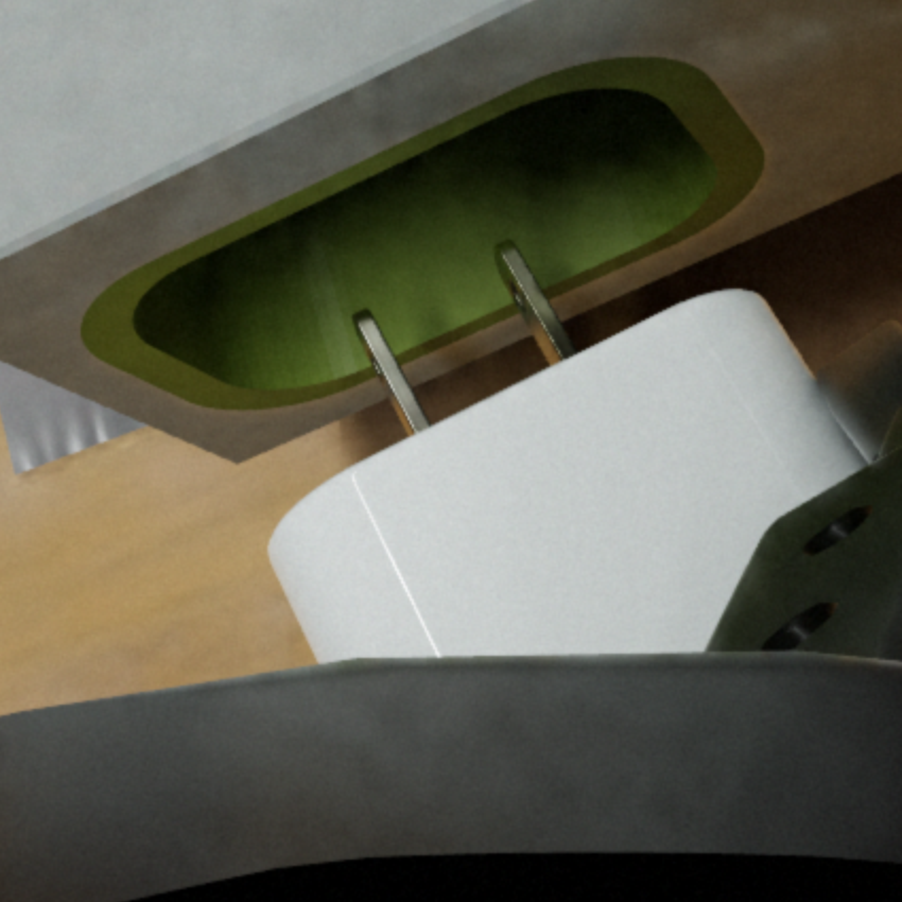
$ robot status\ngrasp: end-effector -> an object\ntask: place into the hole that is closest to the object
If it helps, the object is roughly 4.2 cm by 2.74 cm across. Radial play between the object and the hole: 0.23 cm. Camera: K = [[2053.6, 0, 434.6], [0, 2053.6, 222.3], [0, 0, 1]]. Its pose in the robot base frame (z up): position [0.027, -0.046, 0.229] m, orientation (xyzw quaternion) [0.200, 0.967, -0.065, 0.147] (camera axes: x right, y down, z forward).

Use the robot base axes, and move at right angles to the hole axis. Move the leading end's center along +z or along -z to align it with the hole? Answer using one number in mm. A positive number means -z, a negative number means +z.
0.3
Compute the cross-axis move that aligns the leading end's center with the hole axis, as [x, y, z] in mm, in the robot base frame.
[-0.6, 0.1, -0.3]
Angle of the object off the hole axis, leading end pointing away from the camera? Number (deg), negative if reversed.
1
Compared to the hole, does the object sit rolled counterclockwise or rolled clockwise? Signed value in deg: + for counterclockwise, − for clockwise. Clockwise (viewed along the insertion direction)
-19
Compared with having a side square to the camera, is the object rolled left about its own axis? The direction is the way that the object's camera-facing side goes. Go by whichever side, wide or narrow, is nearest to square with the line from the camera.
No
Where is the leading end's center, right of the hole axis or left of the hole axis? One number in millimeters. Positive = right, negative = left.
-0.6
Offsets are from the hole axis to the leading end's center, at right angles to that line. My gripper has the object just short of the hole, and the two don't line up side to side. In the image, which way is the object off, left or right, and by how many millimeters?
Left, 0.6 mm
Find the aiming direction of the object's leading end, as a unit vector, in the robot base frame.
[0.18, -0.96, -0.23]
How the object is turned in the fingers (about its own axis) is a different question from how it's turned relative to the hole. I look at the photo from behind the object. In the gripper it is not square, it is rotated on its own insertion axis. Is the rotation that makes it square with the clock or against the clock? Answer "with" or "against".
against
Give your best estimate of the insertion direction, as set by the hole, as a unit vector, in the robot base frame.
[0.00, -0.96, -0.27]
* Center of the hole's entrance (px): (429, 253)
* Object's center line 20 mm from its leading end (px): (546, 492)
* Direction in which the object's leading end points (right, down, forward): [-0.44, -0.78, 0.44]
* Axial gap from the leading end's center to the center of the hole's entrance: 2.7 mm
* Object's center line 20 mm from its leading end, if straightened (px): (501, 512)
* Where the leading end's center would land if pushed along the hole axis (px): (422, 254)
